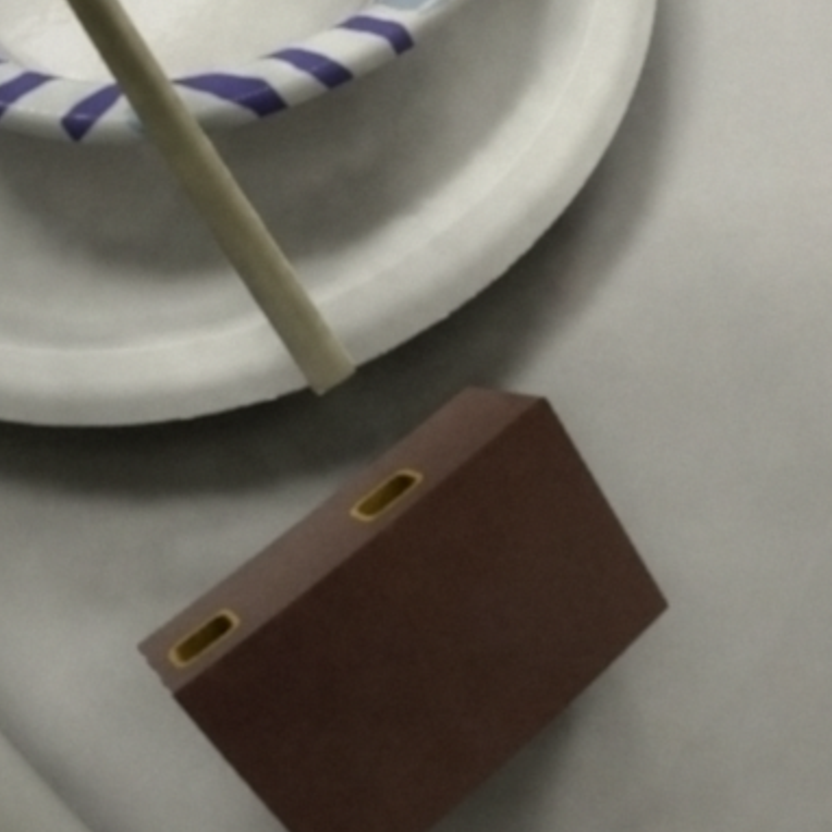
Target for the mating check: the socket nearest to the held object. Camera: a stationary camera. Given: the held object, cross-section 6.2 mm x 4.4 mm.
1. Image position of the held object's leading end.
[336, 380]

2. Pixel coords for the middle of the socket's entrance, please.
[386, 494]

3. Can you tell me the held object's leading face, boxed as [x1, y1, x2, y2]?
[316, 365, 356, 395]

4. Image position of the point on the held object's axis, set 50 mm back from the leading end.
[125, 53]

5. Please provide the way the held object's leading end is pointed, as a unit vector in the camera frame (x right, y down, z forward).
[0.52, 0.84, 0.16]

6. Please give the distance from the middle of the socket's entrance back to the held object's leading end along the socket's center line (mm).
15.7 mm

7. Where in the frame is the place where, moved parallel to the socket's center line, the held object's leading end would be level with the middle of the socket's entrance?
[397, 474]

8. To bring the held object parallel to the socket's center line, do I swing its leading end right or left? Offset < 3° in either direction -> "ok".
ok

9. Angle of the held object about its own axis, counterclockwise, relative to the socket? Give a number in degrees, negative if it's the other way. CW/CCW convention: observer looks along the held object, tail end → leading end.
-23

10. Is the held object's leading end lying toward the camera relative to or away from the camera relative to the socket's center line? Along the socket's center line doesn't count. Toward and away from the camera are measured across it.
Away

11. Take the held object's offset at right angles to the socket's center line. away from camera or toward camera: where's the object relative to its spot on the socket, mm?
away from camera, 4.0 mm

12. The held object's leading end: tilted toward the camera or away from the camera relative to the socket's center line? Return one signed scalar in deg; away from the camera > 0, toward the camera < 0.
0
